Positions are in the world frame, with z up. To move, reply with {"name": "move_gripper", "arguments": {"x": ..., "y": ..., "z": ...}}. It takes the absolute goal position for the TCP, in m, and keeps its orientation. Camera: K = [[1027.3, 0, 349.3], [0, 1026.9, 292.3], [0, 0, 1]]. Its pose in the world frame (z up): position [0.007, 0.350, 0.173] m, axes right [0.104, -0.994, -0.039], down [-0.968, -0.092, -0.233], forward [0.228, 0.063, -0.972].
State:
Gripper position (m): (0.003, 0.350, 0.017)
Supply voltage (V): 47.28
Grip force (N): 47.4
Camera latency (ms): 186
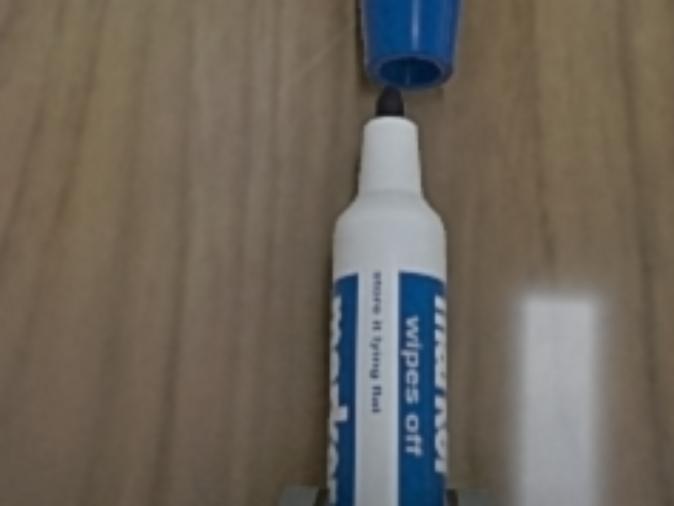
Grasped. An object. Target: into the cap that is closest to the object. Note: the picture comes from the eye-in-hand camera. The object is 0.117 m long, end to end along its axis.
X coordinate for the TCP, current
0.003 m
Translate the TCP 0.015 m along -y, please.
{"name": "move_gripper", "arguments": {"x": 0.003, "y": 0.335, "z": 0.017}}
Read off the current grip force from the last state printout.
47.4 N
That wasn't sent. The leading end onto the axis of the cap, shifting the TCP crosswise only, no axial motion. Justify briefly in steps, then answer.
Now at (0.003, 0.350, 0.017)
Move by (0.000, -0.004, -0.003)
x: 0.003 + 0.000 = 0.003
y: 0.350 - 0.004 = 0.346
z: 0.017 - 0.003 = 0.014
Answer: {"name": "move_gripper", "arguments": {"x": 0.003, "y": 0.346, "z": 0.014}}
